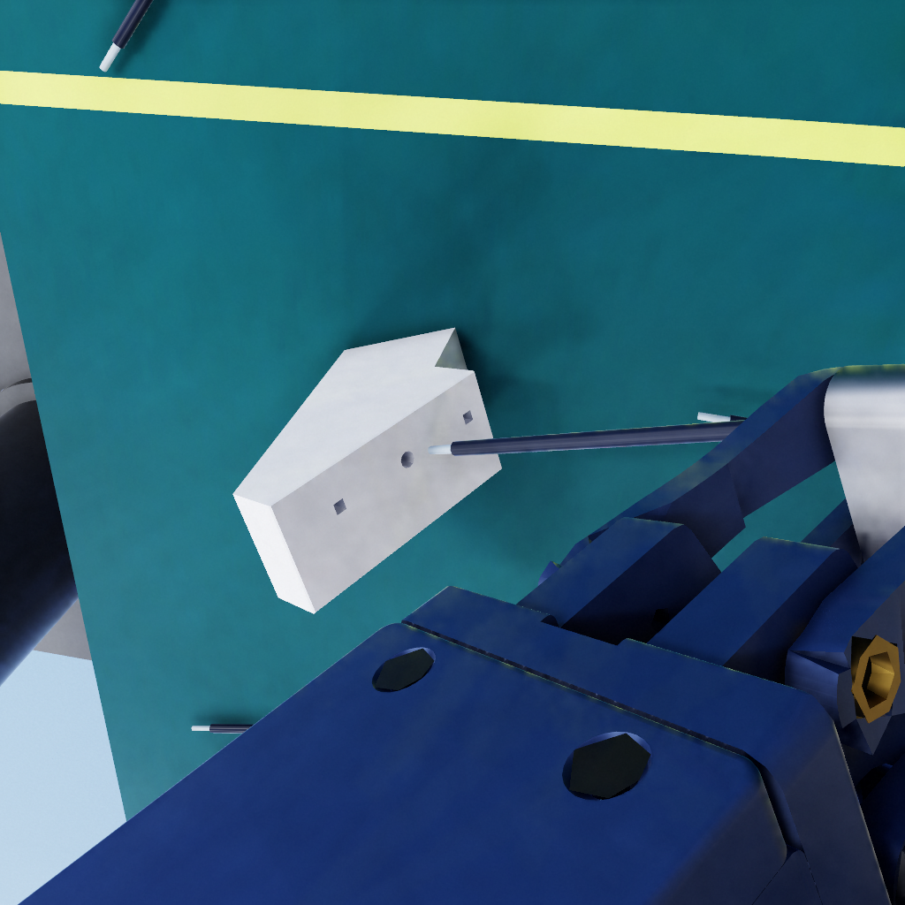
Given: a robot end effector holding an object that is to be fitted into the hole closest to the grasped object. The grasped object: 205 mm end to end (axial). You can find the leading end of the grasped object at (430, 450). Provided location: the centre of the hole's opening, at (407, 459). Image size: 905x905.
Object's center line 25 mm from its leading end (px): (495, 446)
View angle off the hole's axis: 42 degrees
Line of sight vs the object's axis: 43 degrees
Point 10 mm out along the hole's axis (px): (431, 464)
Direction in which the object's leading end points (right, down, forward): [-0.70, 0.04, 0.72]
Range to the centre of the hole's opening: 25.2 cm
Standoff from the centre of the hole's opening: 3 mm
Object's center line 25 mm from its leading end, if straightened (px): (494, 463)
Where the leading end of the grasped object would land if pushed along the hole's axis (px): (424, 449)
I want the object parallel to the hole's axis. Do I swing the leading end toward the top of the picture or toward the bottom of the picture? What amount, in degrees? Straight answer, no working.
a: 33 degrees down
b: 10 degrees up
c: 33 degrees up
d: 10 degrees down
b
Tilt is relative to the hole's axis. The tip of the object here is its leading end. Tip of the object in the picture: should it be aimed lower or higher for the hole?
higher
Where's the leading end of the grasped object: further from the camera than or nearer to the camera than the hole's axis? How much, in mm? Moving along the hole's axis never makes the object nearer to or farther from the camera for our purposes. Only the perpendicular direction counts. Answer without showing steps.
6 mm further
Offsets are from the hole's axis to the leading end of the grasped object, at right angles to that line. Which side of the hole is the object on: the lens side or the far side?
the far side
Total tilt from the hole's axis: 10 degrees
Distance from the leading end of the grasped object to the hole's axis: 7 mm
